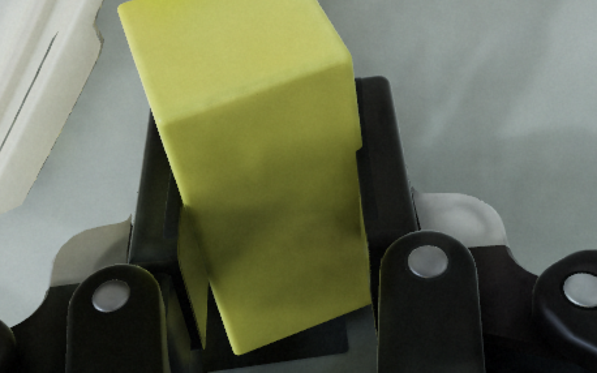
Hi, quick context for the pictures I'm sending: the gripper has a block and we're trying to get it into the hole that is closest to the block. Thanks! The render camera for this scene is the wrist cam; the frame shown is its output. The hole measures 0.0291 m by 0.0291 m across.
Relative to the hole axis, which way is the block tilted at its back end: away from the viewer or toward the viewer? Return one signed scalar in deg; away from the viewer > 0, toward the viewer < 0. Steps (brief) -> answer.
If it were straight, the block would be seen about 36° from end-on
It's seen about 35° from end-on
Its back end leans 36 - 35 = 1° toward the viewer, so its leading end points away from the viewer
Final answer: -1
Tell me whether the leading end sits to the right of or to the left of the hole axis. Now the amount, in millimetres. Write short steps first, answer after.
Leading end at (284, 269), hole at (263, 294)
Gap along the axis ≈ 3.6 mm
Pushed straight in, it lands at (286, 280)
Its miss has a component of 26.2 px to the right
Scale that way ≈ 5.3 px/mm
Offset = 26.2 / 5.3 = 4.9 mm
Final answer: 4.9 mm right
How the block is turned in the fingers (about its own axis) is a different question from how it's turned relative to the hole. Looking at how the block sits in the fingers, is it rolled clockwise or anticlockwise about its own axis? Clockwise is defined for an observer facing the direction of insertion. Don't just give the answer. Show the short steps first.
Across its leading end, its midline runs from (214, 296) to (352, 243)
Square in the fingers, that would run from (211, 278) to (358, 260)
So it's rolled about 17° anticlockwise
Final answer: Anticlockwise
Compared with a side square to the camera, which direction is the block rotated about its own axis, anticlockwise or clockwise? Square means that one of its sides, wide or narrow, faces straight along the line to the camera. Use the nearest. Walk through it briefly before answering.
Across its leading end, its midline runs from (214, 296) to (352, 243)
Square to the camera, that would run from (211, 287) to (356, 251)
So it's rolled about 8° anticlockwise
Final answer: Anticlockwise
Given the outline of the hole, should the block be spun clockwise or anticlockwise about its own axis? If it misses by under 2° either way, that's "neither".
Clockwise
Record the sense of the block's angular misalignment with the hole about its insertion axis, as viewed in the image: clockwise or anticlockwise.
anticlockwise
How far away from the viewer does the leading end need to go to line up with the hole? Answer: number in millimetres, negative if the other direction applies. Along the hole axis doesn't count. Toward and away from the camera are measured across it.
-1.6
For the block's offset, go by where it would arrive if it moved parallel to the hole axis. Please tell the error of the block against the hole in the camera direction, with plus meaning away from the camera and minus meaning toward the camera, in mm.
+1.6 mm
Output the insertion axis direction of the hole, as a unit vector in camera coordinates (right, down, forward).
[0.13, 0.74, 0.66]
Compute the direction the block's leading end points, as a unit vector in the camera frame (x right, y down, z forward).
[0.13, 0.73, 0.67]
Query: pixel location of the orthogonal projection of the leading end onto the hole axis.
(260, 282)
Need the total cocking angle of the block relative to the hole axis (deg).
1
